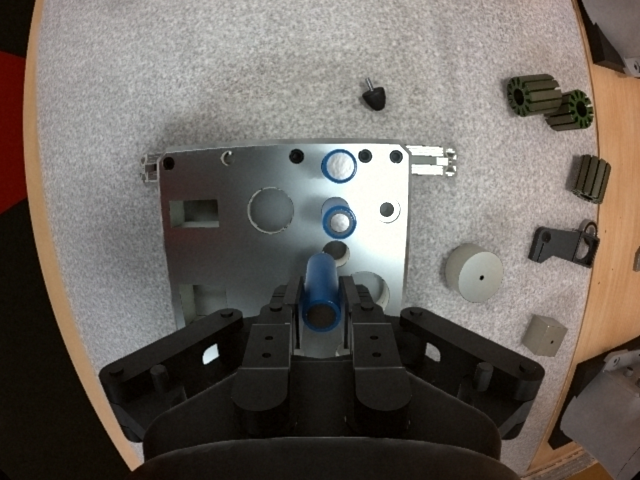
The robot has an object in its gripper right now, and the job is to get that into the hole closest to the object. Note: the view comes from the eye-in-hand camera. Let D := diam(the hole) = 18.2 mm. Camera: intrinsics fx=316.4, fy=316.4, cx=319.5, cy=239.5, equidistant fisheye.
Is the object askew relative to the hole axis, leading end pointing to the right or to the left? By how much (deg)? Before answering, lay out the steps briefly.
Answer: Leading end at [321, 265]
50 mm back along its center line: [321, 302]
If it were straight, that would be at [322, 295]
The difference has a component of 1.6 px to the left
At about 2.03 px/mm, that's 1.6 / 2.03 = 0.8 mm
Its rear end leans asin(0.8 / 50) = 1° that way, so its leading end points to the right
So: Right, 1 degree
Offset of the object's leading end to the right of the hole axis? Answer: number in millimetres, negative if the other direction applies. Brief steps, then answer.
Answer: Leading end at [321, 265], hole at [335, 254]
Gap along the axis ≈ 16.1 mm
Pushed straight in, it lands at [321, 258]
Its miss has a component of 14.7 px to the left
Scale that way ≈ 1.45 px/mm
Offset = 14.7 / 1.45 = 10.1 mm
So: -10.1
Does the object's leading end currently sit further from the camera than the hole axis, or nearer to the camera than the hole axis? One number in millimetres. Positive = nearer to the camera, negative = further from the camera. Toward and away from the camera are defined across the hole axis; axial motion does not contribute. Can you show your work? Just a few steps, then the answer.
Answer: Leading end at [321, 265], hole at [335, 254]
Gap along the axis ≈ 16.1 mm
Pushed straight in, it lands at [321, 258]
Its miss has a component of 3.1 px further from the camera
Scale that way ≈ 1.4 px/mm
Offset = 3.1 / 1.4 = 2.2 mm
So: -2.2
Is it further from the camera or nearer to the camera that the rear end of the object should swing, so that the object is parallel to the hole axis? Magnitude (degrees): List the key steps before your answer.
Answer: If it were straight, the object would be seen about 17° from end-on
It's seen about 22° from end-on
Its rear end leans 22 - 17 = 5° further from the camera, so its leading end points nearer to the camera
So: Nearer, 5 degrees
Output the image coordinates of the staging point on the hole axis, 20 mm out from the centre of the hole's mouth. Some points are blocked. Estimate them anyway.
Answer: [337, 262]
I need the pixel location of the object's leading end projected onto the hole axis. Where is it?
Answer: [337, 260]
